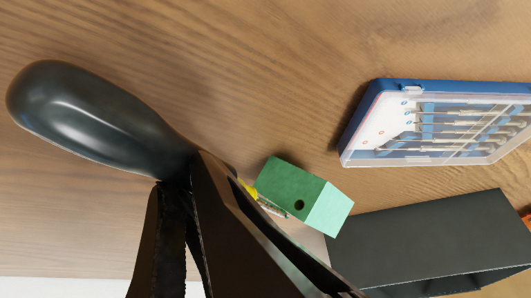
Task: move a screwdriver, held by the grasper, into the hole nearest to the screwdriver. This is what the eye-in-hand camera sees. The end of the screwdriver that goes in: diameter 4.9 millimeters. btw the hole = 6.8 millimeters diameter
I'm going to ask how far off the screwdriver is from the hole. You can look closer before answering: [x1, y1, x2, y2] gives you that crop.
[240, 170, 340, 270]
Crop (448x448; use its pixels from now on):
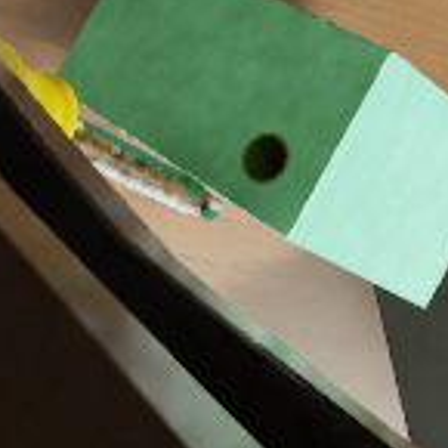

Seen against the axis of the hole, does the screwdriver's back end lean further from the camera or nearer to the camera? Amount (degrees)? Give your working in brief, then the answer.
If it were straight, the screwdriver would be seen about 35° from end-on
It's seen about 28° from end-on
Its back end leans 35 - 28 = 7° nearer to the camera, so its leading end points further from the camera
Answer: 7° nearer

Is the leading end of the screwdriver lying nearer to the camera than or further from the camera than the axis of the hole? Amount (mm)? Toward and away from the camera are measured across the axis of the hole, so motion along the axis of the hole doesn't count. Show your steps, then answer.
Leading end at (218, 210), hole at (265, 158)
Gap along the axis ≈ 1.8 mm
Pushed straight in, it lands at (225, 213)
Its miss has a component of 11.4 px further from the camera
Scale that way ≈ 5.82 px/mm
Offset = 11.4 / 5.82 = 2.0 mm
Answer: 2.0 mm further

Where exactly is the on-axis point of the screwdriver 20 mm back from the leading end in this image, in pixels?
(153, 177)

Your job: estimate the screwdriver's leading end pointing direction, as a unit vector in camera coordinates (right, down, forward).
[0.49, 0.40, 0.77]
